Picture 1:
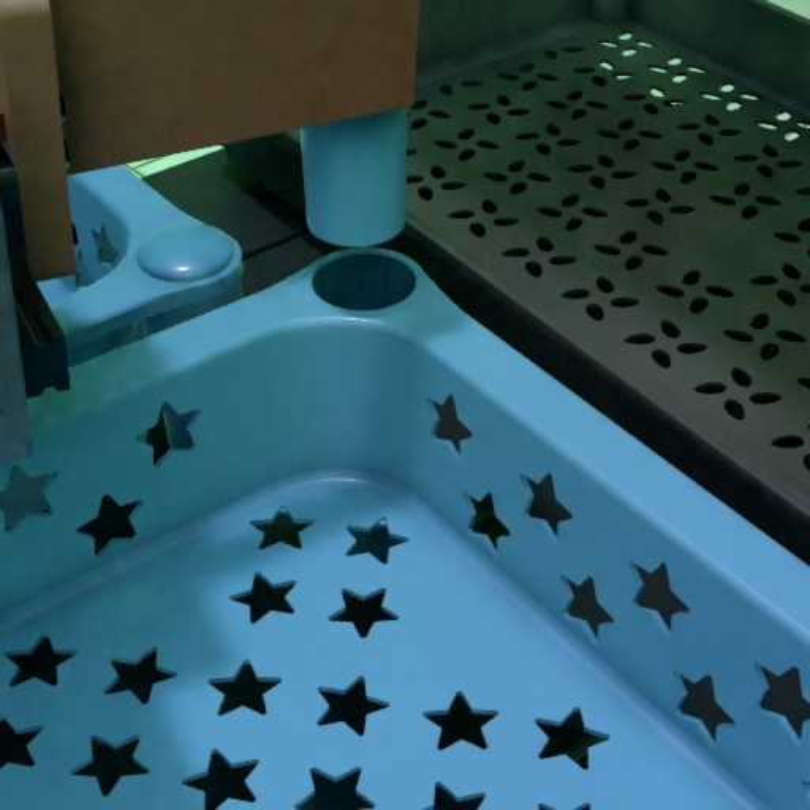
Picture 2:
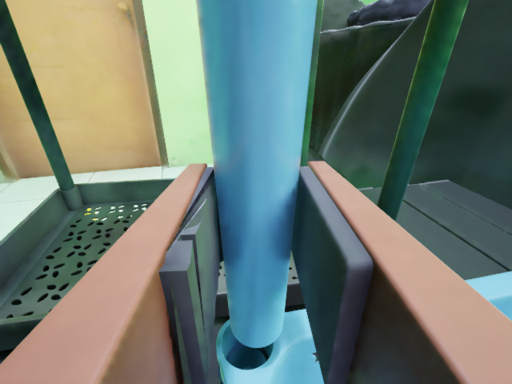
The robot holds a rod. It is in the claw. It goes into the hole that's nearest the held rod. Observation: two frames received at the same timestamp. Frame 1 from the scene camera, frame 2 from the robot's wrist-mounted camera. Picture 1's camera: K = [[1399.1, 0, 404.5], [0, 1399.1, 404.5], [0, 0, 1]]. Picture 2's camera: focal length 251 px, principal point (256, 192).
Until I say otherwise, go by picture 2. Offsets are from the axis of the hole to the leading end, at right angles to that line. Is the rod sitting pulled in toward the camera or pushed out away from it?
Pulled in toward the camera, 3 mm.
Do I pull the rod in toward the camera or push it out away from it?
Push it out away from the camera, 3 mm.
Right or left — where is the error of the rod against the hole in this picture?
Right
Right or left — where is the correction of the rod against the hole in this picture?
Left
